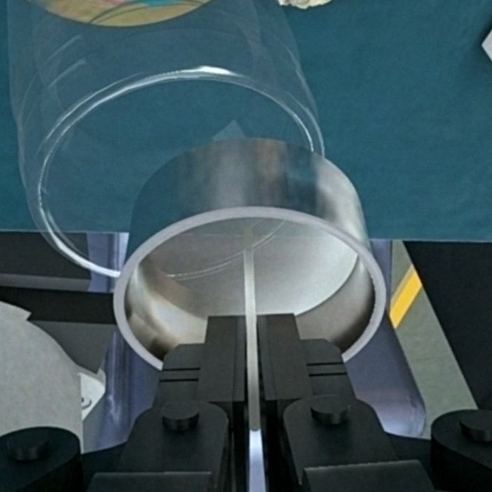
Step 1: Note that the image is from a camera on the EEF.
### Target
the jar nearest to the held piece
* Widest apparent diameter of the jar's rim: 268 px
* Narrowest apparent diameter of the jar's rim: 188 px
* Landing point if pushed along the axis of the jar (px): [239, 199]

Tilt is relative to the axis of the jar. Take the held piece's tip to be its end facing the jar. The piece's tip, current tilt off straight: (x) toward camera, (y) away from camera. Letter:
y

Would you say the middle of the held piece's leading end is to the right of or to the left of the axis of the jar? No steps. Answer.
Right
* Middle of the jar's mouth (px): [181, 187]

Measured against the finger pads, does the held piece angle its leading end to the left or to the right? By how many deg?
0°
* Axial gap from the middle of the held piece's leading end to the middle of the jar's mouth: 8.3 mm

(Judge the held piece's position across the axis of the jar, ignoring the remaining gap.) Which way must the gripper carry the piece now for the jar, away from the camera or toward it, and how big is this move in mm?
Toward the camera, 8.0 mm.
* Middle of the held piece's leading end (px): [247, 228]
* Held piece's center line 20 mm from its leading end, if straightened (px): [269, 305]
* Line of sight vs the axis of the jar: 45°

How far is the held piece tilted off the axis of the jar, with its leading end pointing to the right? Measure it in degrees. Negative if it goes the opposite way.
10

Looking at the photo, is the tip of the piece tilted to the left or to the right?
To the right.
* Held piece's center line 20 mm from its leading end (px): [250, 302]
